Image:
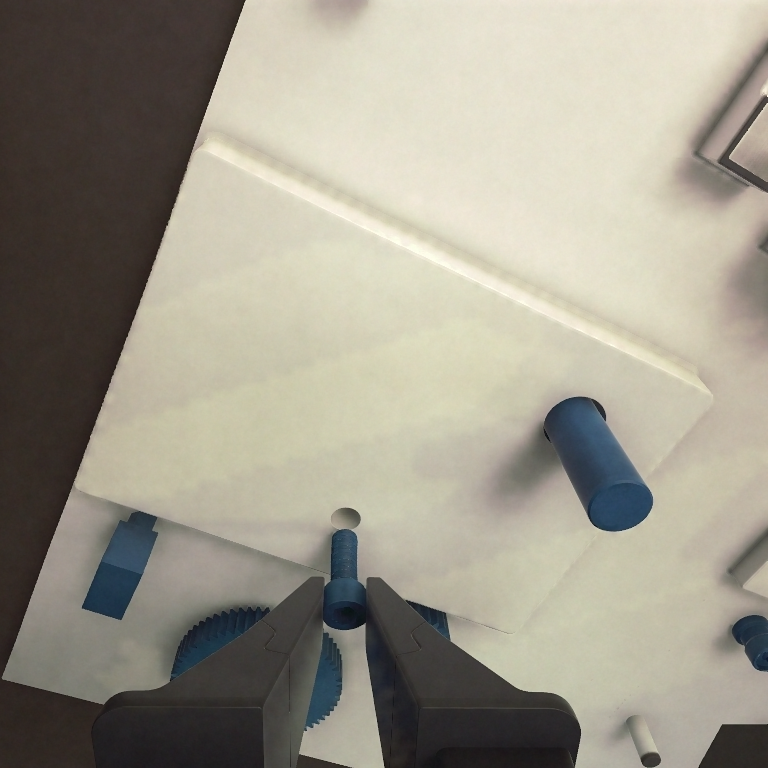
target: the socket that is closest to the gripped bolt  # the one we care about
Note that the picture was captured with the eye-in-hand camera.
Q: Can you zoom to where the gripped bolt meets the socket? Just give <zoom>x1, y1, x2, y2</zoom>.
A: <zoom>290, 450, 460, 620</zoom>
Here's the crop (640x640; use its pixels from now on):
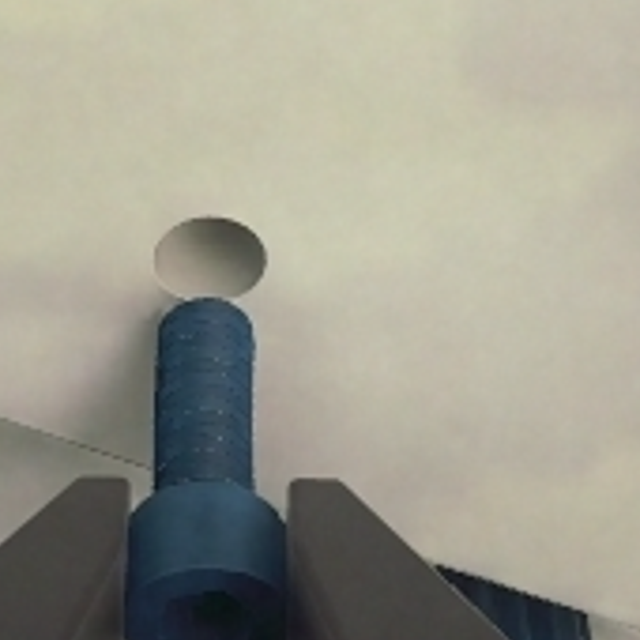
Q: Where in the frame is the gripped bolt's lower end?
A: [206, 332]
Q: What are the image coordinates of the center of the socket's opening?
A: [209, 261]
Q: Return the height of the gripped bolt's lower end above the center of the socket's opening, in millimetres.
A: 2.1 mm
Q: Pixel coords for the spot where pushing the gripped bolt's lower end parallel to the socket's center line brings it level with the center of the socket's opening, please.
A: [206, 314]
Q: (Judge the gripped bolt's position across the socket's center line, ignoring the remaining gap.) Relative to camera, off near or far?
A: Far
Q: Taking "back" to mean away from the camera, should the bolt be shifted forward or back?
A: forward
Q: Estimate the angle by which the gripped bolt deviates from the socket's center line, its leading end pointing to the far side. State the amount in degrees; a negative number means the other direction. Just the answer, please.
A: -4
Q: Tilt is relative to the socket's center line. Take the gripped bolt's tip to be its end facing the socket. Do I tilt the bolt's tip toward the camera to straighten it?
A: No.
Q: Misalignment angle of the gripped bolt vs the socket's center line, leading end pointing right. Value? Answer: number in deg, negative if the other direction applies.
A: 0
